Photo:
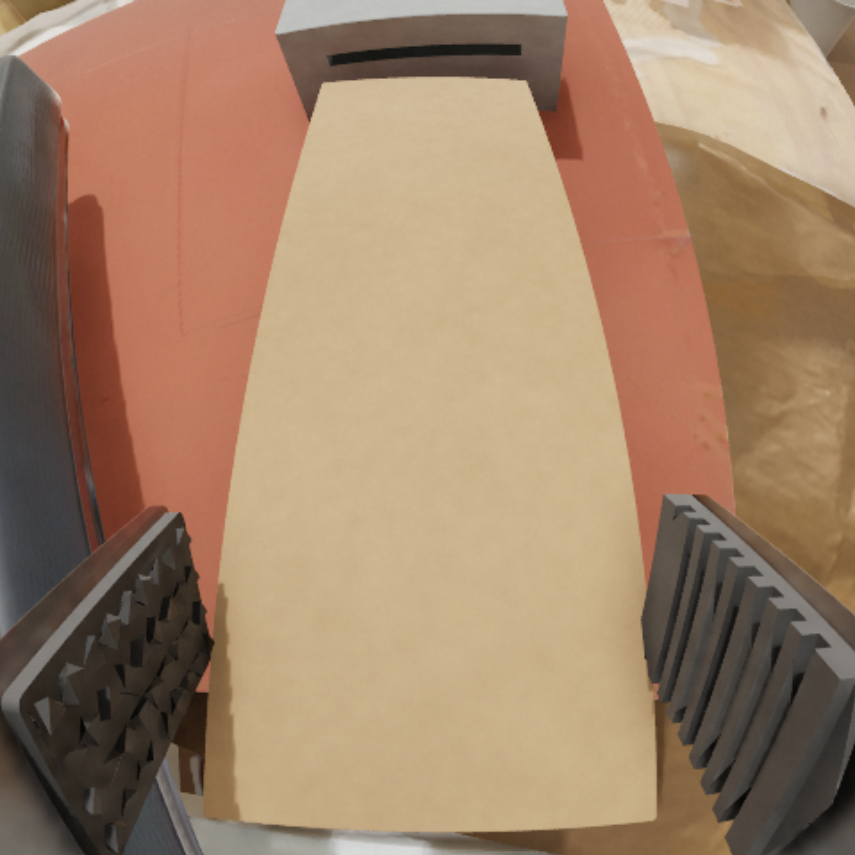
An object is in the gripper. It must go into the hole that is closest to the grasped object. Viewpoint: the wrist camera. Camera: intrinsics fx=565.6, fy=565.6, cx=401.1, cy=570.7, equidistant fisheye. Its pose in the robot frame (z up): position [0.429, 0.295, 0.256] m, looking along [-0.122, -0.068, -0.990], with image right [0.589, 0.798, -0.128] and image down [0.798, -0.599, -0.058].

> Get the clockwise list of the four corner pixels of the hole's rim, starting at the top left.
(326, 55), (521, 44), (521, 55), (330, 66)

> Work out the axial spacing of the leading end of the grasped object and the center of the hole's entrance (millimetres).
22.5 mm

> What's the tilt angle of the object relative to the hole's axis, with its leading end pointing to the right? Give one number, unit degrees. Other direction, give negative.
-1

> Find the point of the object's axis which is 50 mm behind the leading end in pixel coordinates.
(426, 155)

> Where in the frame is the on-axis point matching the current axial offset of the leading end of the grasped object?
(423, 87)

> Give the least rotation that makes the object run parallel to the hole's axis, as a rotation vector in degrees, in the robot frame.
[9, 11, -2]

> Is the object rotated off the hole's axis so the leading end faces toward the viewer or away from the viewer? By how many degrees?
Away, 14 degrees

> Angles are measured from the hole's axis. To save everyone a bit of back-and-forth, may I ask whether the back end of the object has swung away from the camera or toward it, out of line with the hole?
Toward

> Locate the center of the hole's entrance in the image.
(423, 51)

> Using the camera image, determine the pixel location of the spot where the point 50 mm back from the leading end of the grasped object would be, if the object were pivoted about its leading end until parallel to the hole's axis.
(423, 190)

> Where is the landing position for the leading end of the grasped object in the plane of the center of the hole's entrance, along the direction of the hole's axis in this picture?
(424, 44)

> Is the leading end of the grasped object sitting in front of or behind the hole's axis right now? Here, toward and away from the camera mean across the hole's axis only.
In front

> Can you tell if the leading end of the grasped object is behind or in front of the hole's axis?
In front

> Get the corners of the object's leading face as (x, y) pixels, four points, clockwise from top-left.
(322, 82), (526, 80), (525, 88), (323, 90)

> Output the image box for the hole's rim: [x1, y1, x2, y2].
[326, 44, 521, 66]

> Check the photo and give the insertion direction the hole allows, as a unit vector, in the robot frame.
[-0.79, 0.61, 0.00]

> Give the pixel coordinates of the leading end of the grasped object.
(424, 81)

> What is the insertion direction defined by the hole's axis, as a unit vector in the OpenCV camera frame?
[0.02, -1.00, 0.05]

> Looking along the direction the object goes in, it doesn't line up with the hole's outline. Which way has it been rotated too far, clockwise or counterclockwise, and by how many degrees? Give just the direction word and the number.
clockwise 4

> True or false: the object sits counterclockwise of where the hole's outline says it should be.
False.

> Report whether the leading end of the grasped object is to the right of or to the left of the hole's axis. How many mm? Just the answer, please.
Right, 0.2 mm

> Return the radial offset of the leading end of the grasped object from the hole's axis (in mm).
2.9 mm

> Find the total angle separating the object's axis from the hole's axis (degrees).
14 degrees
